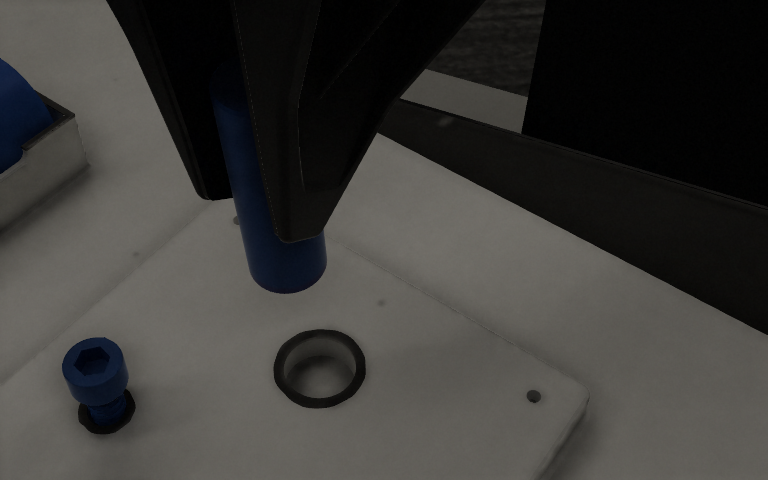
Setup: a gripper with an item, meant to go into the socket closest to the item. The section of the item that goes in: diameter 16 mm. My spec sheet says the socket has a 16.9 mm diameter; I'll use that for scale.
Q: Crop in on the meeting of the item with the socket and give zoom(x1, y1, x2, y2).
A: zoom(80, 170, 390, 480)
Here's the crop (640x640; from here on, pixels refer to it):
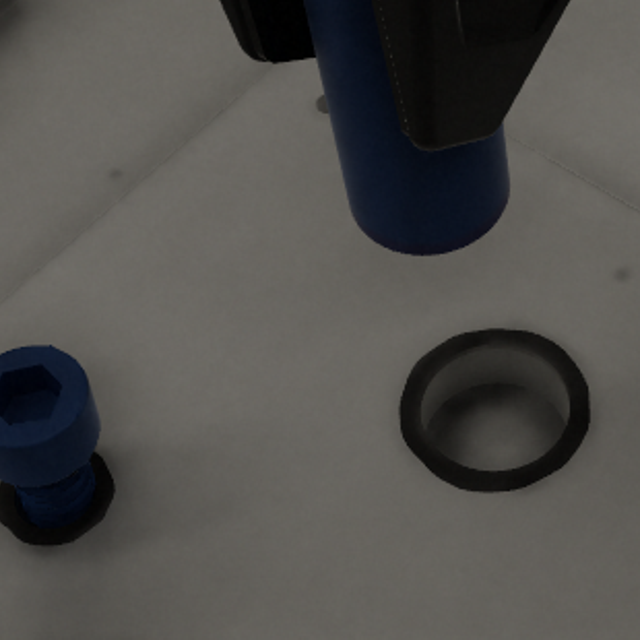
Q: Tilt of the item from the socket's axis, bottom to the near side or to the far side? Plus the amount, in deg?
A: far side, 2°
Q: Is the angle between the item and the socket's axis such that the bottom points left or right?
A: right
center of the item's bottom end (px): (429, 191)
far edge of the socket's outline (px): (491, 344)
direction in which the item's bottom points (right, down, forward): [0.02, 0.61, 0.79]
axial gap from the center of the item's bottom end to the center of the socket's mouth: 39.9 mm
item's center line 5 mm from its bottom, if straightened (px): (427, 159)
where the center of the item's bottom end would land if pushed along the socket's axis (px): (445, 411)
